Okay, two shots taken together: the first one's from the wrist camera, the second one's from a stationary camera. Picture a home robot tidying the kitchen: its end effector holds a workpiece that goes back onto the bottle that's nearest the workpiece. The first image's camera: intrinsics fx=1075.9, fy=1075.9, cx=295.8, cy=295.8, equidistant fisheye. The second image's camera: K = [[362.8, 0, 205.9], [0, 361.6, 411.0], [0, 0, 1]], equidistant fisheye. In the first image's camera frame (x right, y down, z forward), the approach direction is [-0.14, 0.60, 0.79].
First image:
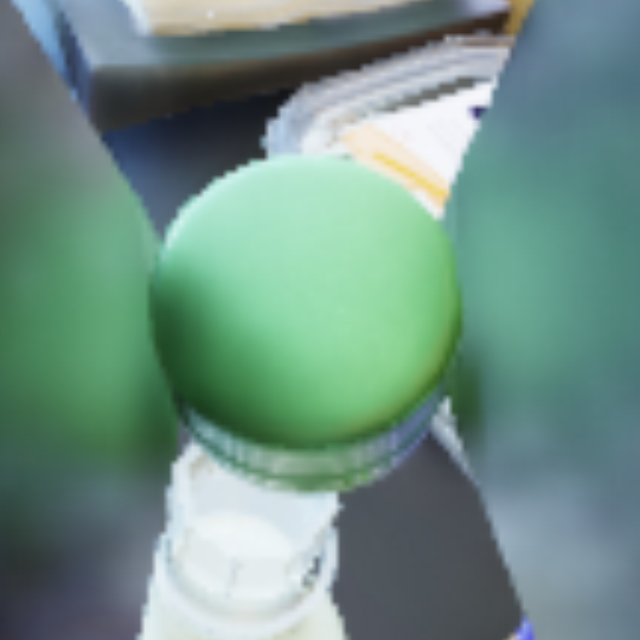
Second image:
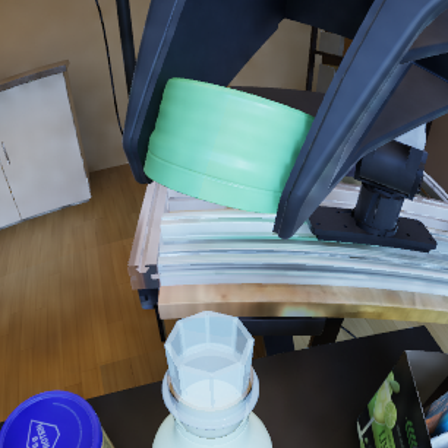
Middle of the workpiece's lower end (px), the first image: (307, 357)
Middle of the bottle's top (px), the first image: (256, 485)
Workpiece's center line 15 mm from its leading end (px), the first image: (306, 299)
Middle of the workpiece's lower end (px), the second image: (218, 183)
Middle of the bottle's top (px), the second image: (209, 341)
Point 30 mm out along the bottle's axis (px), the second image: (206, 230)
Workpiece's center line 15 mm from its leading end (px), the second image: (244, 103)
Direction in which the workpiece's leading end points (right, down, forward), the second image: [-0.26, 0.61, 0.75]
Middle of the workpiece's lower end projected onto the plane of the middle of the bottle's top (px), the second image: (218, 325)
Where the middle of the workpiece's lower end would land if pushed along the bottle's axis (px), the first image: (260, 527)

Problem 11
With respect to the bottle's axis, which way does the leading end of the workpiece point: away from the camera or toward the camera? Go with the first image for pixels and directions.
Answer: Away

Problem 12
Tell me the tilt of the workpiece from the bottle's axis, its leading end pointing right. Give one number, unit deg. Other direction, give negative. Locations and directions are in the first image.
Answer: 5

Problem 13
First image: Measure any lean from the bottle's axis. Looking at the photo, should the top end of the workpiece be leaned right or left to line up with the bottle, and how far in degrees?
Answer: Right, 5°

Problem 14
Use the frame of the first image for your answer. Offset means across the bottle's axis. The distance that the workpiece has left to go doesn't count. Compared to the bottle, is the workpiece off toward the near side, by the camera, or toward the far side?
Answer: Toward the near side, 5.4 mm.

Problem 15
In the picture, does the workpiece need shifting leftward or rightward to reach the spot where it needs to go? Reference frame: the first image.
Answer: It needs shifting leftward.
